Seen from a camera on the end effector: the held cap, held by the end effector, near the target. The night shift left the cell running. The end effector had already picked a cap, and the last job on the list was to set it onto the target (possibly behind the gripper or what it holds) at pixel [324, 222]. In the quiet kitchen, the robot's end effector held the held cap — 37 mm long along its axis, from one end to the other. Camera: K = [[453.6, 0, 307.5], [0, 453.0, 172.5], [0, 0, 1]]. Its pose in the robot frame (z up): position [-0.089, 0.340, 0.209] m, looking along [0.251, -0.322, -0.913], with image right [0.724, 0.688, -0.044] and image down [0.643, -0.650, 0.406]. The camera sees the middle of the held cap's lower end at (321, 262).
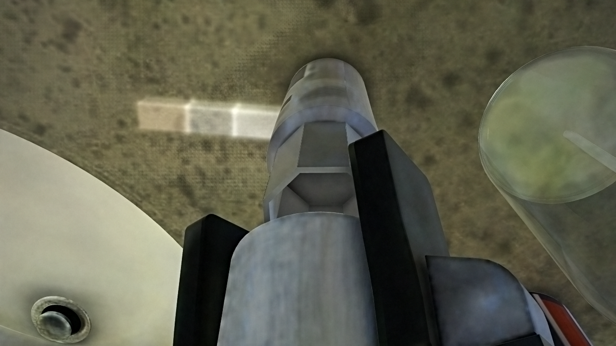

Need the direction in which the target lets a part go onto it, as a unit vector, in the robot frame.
[0.00, 0.00, -1.00]
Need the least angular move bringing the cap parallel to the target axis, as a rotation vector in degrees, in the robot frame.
[-15, -14, 0]
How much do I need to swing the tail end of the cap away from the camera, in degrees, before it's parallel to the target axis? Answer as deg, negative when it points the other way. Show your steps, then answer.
If it were straight, the cap would be seen about 35° from end-on
It's seen about 56° from end-on
Its tail end leans 56 - 35 = 21° farther from the camera, so its leading end points closer to the camera
=> -21
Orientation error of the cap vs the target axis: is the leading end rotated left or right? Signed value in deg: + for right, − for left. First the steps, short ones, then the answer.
Leading end at (321, 262)
10 mm back along its center line: (319, 308)
If it were straight, that would be at (320, 295)
The difference has a component of 0.4 px left
At about 5.5 px/mm, that's 0.4 / 5.5 = 0.1 mm
Its tail end leans asin(0.1 / 10) = 1° that way, so its leading end points right
=> 1
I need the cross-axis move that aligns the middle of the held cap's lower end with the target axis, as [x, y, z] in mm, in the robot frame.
[0.2, 0.4, 0.0]
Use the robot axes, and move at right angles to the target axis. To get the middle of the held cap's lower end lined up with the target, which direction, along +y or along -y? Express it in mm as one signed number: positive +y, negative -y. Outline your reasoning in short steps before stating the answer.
Move right ≈ 0.5 mm, along [0.73, 0.68, 0.00]
Move farther from the camera ≈ -0.2 mm, along [0.68, -0.73, 0.00]
y: 0.5 × 0.68 + -0.2 × -0.73 = 0.5 mm
=> 0.5
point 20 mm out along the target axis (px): (323, 275)
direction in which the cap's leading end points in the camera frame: [0.05, -0.70, 0.71]
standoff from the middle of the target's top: 15.8 mm
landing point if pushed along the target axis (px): (322, 222)
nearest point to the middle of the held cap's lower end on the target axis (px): (323, 262)
